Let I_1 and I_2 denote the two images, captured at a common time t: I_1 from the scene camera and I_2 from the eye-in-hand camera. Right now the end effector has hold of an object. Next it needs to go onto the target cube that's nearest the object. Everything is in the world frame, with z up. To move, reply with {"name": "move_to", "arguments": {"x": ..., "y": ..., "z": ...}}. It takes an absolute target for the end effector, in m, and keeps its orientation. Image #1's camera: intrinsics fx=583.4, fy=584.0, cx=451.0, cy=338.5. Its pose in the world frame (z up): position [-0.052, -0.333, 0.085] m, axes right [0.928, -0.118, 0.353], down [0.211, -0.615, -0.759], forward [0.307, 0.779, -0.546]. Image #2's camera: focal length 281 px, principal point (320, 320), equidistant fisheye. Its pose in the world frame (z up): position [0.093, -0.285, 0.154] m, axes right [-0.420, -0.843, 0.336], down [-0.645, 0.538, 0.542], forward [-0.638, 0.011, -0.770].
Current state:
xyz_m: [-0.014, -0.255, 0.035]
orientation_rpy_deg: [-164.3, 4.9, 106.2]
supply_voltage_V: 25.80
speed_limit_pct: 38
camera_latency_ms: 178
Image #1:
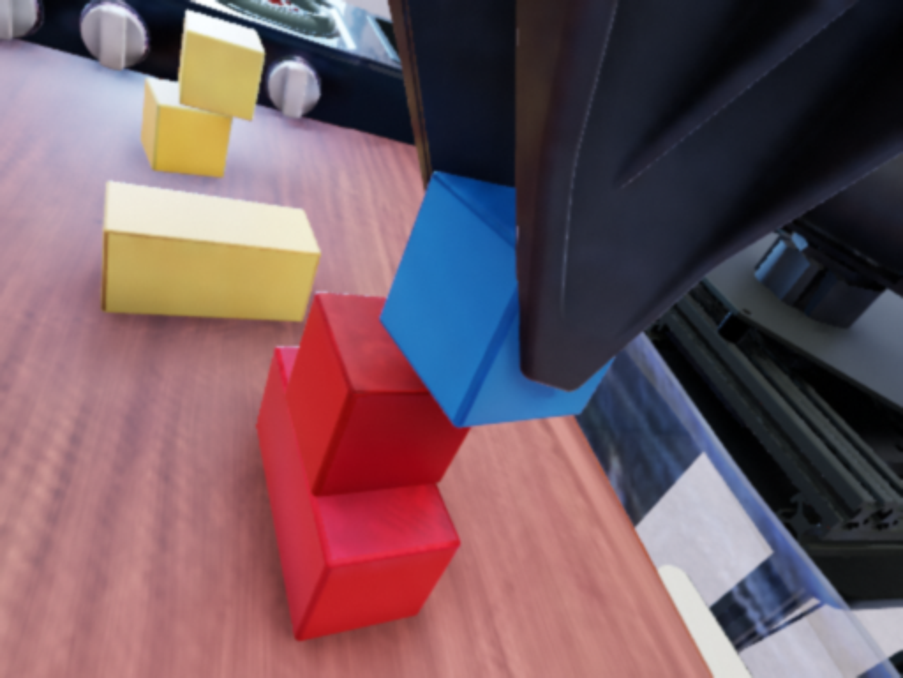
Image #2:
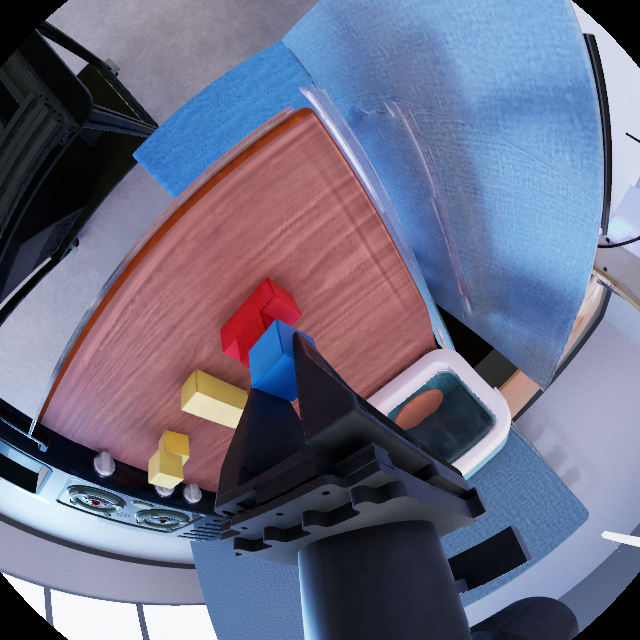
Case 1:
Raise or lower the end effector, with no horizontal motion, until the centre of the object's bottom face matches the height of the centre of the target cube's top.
{"name": "move_to", "arguments": {"x": -0.014, "y": -0.255, "z": 0.028}}

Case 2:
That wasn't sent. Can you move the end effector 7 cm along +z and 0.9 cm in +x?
{"name": "move_to", "arguments": {"x": -0.005, "y": -0.255, "z": 0.105}}
